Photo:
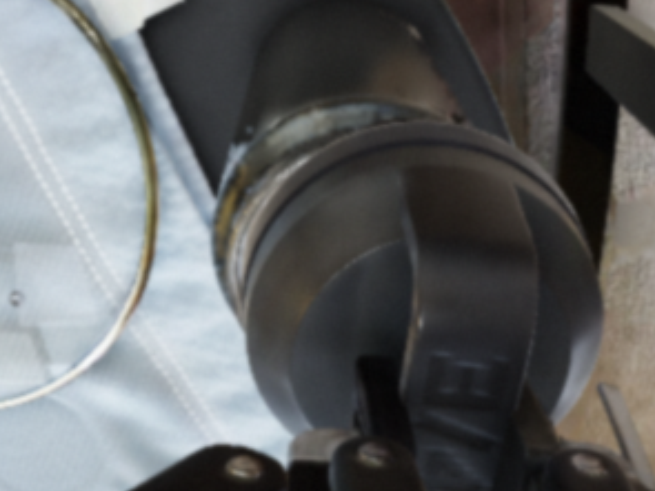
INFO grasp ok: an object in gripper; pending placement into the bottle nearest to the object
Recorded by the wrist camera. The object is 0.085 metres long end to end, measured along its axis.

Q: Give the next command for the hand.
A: Move the object 11.8 mm to the left and 10.2 mm away from the viewer. Then guide it straight in.
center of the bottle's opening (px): [367, 277]
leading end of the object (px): [409, 246]
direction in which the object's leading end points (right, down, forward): [0.05, -0.45, 0.89]
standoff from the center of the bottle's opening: 7.4 mm
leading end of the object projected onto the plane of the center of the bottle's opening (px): [406, 234]
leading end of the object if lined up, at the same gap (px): [368, 290]
